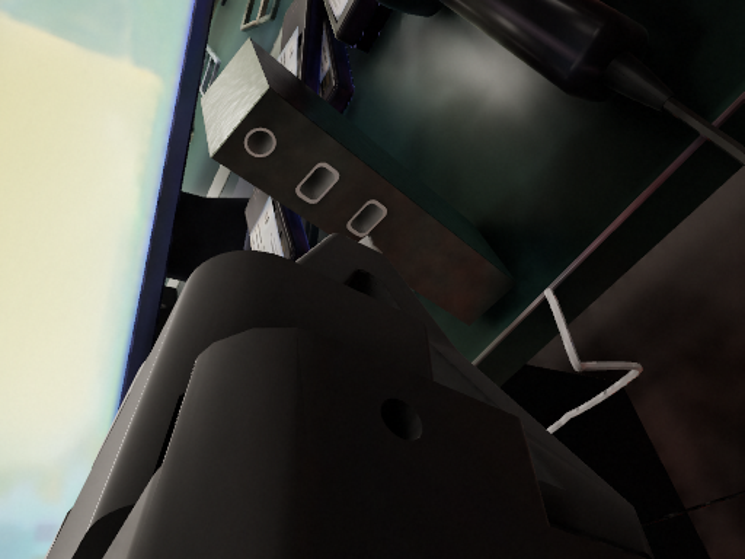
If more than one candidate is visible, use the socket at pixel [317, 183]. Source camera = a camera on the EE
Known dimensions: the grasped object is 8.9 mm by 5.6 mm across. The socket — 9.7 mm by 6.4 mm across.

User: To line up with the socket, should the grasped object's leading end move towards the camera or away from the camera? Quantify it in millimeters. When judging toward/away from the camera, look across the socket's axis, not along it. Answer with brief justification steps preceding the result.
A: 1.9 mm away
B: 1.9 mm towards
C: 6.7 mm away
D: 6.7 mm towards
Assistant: Leading end at (359, 243), socket at (317, 183)
Gap along the axis ≈ 22.5 mm
Pushed straight in, it lands at (338, 197)
Its miss has a component of 21.1 px away from the camera
Scale that way ≈ 3.14 px/mm
Offset = 21.1 / 3.14 = 6.7 mm
Answer: D
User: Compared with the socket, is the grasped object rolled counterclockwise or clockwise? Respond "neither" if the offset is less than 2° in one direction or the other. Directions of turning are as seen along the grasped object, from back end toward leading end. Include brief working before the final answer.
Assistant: Across its leading end, its midline runs from (348, 250) to (370, 235)
Matched to the socket, that would run from (350, 251) to (369, 234)
So it's rolled about 9° clockwise
Answer: Clockwise
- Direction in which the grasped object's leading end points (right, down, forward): [-0.21, -0.67, 0.71]
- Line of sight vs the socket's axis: 32°
